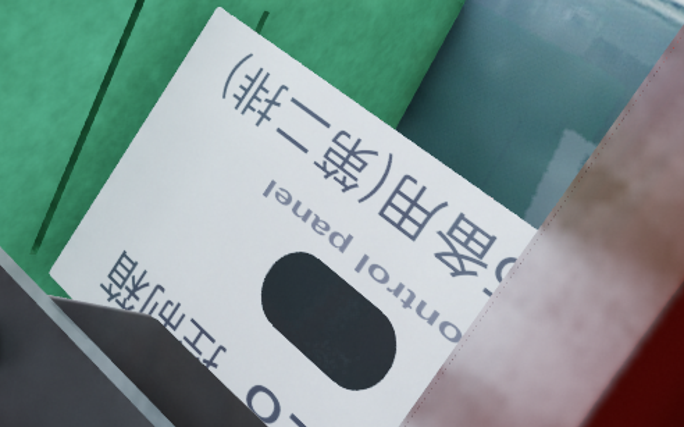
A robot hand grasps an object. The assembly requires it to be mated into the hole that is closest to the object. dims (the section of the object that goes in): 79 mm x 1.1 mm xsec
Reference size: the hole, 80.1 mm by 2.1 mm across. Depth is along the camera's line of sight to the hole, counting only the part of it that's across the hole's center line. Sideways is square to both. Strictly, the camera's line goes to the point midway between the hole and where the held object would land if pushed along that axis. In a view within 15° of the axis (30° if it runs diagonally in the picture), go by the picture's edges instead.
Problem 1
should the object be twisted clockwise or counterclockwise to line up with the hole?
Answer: counterclockwise
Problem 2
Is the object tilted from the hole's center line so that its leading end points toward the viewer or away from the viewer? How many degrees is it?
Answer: Away, 1°
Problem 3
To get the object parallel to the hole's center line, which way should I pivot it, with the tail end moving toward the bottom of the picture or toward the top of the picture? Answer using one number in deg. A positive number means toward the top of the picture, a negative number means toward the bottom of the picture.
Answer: -1
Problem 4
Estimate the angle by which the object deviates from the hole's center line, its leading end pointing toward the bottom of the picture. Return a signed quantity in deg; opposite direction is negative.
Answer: +1
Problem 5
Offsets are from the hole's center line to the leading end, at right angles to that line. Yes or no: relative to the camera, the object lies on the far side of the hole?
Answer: Yes
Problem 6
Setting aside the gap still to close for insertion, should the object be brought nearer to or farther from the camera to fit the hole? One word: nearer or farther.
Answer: nearer
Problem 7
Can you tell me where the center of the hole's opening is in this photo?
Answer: [90, 120]
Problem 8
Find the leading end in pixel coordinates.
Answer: [132, 142]
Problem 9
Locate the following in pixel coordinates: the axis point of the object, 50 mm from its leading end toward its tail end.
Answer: [258, 253]
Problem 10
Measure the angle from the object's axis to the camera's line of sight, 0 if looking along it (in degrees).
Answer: 45°
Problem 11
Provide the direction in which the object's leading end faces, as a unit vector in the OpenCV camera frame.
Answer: [-0.71, -0.56, 0.43]
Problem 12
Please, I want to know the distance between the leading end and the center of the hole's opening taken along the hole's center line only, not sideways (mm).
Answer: 10 mm
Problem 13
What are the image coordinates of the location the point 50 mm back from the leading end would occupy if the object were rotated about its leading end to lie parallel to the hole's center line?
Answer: [258, 257]
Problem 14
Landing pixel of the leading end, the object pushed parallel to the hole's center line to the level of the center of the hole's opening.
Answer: [109, 122]
